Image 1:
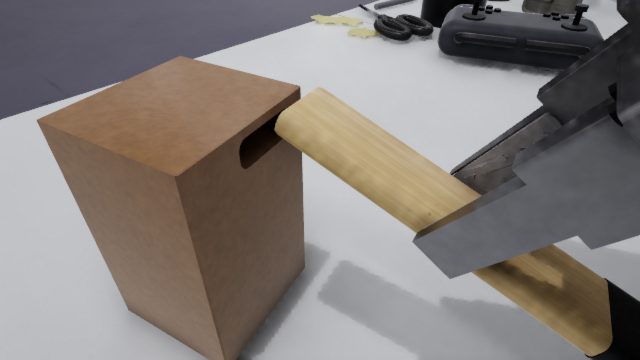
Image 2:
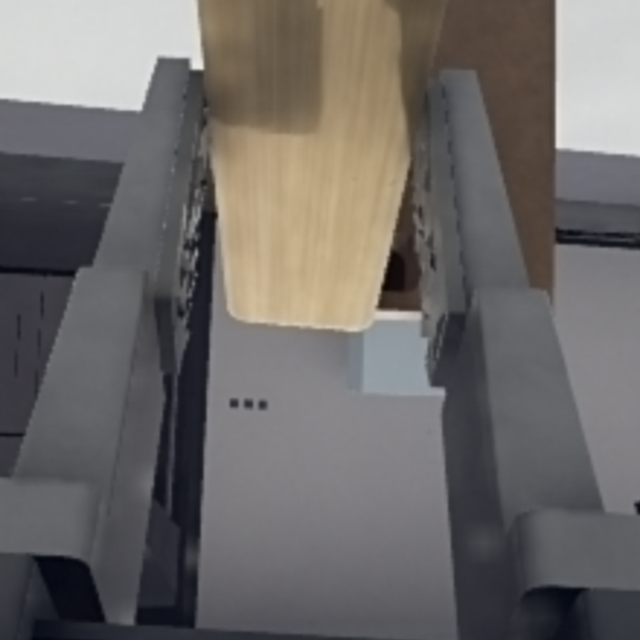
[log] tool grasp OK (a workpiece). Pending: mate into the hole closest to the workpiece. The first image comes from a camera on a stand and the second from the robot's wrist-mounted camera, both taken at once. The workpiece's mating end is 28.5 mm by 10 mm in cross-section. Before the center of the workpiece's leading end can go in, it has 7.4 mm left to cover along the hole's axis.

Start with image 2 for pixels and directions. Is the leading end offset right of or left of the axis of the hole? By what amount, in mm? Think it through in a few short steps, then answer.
Leading end at (300,305), hole at (348,260)
Gap along the axis ≈ 7.4 mm
Pushed straight in, it lands at (301,306)
Its miss has a component of 47.9 px left
Scale that way ≈ 4.94 px/mm
Offset = 47.9 / 4.94 = 9.7 mm
=> Left, 9.7 mm
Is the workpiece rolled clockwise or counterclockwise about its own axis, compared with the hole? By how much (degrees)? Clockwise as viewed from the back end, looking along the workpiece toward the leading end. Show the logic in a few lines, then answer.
Across its leading end, its midline runs from (229,299) to (373,311)
Matched to the hole, that would run from (228,301) to (373,309)
So it's rolled about 2° clockwise
=> Clockwise, 2°
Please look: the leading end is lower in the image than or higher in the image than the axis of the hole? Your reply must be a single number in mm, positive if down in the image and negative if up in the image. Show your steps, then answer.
Leading end at (300,305), hole at (348,260)
Gap along the axis ≈ 7.4 mm
Pushed straight in, it lands at (301,306)
Its miss has a component of 46.5 px down in the image
Scale that way ≈ 4.94 px/mm
Offset = 46.5 / 4.94 = 9.4 mm
=> 9.4
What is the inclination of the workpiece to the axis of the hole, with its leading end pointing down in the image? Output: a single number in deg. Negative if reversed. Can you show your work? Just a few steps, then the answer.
Leading end at (300,305)
50 mm back along its center line: (309,173)
If it were straight, that would be at (298,293)
The difference has a component of 122.6 px up in the image
At about 6.73 px/mm, that's 122.6 / 6.73 = 18.2 mm
Its back end leans asin(18.2 / 50) = 21° that way, so its leading end points down in the image
=> 21
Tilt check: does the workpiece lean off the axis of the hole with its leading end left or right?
Left
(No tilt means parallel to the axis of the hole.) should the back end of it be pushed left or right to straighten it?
left
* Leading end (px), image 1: (296,107)
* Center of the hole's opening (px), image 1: (266,137)
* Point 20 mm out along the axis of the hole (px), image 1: (315,153)
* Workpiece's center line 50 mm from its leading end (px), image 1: (415,189)
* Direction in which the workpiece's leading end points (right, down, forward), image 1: [-0.80, -0.58, 0.14]
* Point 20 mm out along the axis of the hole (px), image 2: (353,251)
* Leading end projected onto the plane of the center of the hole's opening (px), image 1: (279,102)
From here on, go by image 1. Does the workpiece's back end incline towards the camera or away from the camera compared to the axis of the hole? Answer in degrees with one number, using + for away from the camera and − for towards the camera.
12
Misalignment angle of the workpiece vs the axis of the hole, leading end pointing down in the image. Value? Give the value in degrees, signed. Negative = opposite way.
-18
